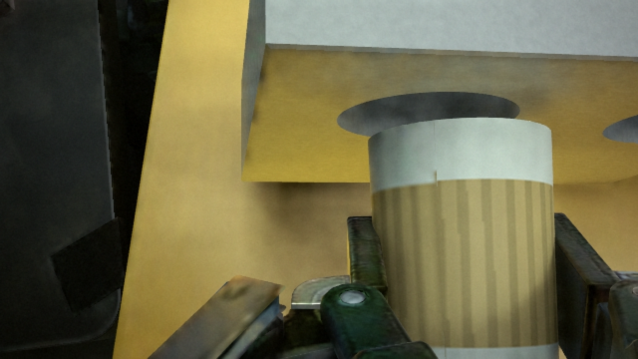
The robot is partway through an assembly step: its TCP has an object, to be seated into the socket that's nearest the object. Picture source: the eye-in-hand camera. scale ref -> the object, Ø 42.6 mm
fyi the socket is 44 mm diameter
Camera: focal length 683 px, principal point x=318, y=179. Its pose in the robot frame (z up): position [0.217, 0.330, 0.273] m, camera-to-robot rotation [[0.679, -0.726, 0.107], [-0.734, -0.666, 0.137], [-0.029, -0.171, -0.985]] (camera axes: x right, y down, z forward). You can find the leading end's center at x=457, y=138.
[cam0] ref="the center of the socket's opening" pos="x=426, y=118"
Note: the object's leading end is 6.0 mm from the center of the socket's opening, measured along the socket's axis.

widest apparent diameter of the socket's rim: 184 px
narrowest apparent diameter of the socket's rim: 46 px
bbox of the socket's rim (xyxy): [336, 91, 520, 139]
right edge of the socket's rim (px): x=519, y=112
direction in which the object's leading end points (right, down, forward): [-0.01, -0.99, 0.15]
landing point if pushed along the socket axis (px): x=455, y=114
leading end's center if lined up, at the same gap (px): x=427, y=142
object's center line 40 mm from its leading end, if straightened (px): x=466, y=309

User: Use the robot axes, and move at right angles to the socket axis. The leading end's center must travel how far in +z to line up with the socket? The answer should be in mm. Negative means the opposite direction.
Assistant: -3.0

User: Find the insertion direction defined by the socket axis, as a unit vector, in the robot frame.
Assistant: [0.72, 0.69, 0.00]

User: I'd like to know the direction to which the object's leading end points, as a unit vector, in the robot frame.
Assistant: [0.73, 0.69, 0.02]

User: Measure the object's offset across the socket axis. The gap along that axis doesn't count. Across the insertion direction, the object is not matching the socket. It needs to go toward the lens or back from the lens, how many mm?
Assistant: Back from the lens, 1.9 mm.

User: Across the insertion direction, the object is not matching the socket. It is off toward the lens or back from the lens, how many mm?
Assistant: Toward the lens, 1.9 mm.

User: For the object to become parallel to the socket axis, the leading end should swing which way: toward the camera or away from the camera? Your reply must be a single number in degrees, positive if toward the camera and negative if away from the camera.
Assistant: -1

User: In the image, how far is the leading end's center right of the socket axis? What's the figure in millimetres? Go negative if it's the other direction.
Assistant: +7.1

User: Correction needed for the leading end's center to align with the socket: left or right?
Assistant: left
